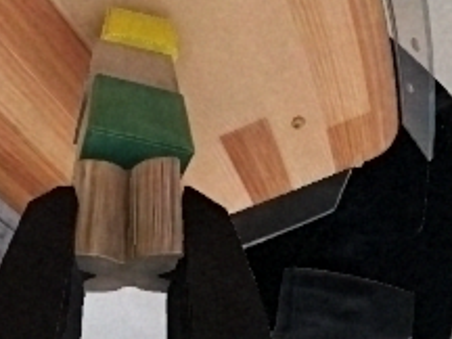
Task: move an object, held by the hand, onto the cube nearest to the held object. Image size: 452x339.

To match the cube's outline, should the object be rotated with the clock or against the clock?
with
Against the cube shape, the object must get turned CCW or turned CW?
CW
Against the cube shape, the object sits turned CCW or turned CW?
CCW
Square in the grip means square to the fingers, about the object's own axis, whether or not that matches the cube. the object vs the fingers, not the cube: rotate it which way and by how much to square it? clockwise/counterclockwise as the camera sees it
clockwise, 6.8°
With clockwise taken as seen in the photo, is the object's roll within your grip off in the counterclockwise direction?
Yes
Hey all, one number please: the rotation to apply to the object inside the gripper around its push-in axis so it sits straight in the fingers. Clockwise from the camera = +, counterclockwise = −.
6.8°
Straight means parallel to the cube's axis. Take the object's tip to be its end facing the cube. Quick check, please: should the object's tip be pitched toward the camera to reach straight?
No
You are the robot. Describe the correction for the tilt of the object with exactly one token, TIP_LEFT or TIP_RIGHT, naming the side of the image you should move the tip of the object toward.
TIP_LEFT
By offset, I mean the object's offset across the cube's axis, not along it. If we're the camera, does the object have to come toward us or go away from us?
away from us
